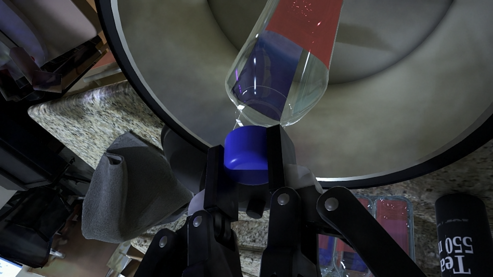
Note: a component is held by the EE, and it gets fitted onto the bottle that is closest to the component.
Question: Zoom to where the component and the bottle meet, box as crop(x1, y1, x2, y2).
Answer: crop(210, 80, 320, 190)
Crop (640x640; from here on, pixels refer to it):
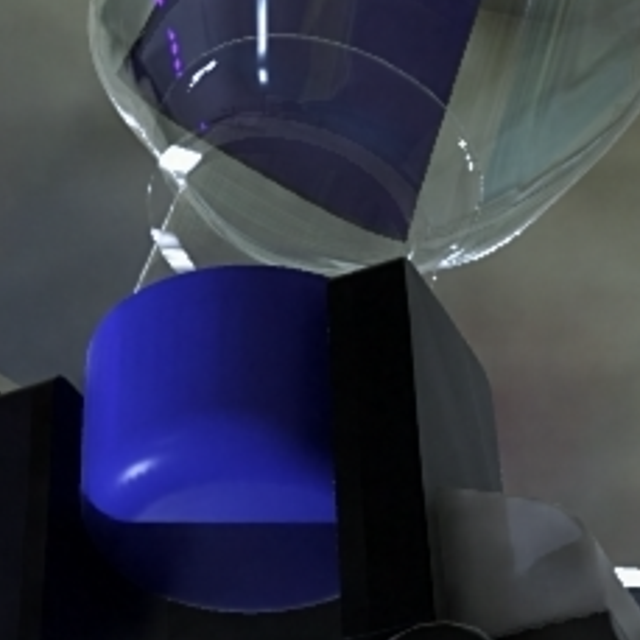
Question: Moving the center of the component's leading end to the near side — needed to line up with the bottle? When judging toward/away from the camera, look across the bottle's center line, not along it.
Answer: No
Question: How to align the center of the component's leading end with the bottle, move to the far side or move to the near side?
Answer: Far side
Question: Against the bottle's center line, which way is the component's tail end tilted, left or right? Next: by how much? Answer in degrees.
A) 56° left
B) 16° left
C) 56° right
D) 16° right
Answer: D
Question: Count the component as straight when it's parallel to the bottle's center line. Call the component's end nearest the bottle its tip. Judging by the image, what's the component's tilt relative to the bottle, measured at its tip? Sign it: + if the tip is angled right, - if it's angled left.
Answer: -16°
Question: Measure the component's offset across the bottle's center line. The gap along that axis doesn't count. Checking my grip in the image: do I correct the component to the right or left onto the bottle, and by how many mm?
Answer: Left, 0.8 mm
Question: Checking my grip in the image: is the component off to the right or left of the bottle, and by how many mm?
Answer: Right, 0.8 mm
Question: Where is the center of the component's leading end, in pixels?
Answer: x=249, y=366
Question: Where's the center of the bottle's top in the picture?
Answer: x=252, y=334
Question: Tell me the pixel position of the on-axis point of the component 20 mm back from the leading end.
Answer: x=249, y=545
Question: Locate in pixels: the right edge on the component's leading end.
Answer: x=405, y=388
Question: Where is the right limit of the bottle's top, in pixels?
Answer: x=372, y=379
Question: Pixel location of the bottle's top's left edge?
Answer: x=133, y=290
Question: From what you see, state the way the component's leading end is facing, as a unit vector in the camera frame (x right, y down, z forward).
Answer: [0.01, -0.79, 0.61]
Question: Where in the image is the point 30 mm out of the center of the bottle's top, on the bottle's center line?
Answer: x=159, y=581
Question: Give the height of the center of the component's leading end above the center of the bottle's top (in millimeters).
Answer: 7.0 mm
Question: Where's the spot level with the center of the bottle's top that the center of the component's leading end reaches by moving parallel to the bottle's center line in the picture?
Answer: x=269, y=313
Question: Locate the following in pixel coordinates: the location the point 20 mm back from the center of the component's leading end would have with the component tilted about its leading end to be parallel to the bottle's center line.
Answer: x=186, y=535
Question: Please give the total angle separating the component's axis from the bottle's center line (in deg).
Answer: 16°
